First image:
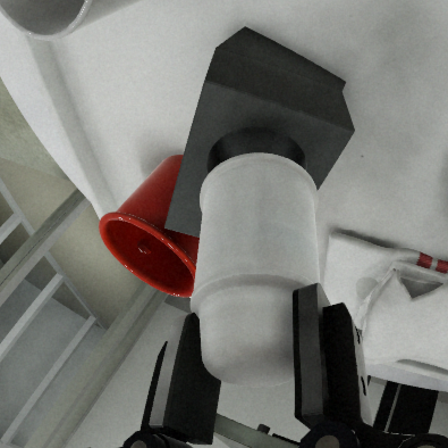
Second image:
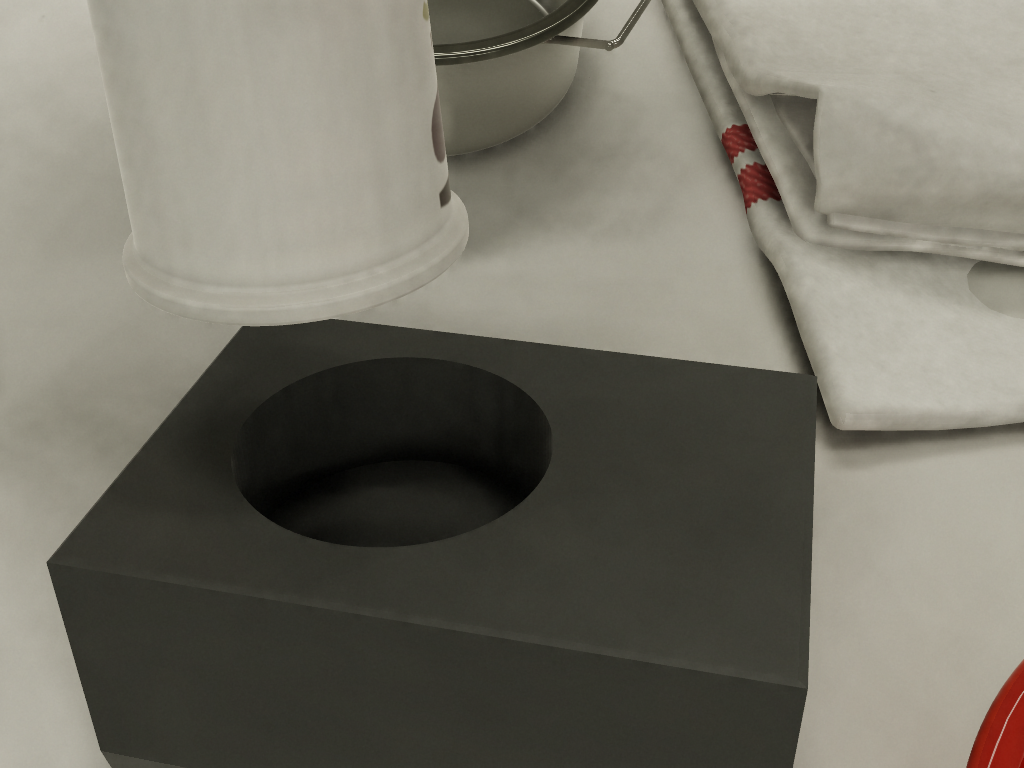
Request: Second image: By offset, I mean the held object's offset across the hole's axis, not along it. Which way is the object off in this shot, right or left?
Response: It's off to the left.
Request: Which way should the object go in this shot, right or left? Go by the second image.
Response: It should go right.
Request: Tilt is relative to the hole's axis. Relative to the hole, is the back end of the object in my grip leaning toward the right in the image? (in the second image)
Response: No
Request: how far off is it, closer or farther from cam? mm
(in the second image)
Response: farther, 2.5 mm
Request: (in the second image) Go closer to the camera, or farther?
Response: Closer.
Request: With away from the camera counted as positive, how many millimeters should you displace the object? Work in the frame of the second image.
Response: -2.5 mm
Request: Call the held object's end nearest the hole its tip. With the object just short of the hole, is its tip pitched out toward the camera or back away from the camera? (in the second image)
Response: Out toward the camera
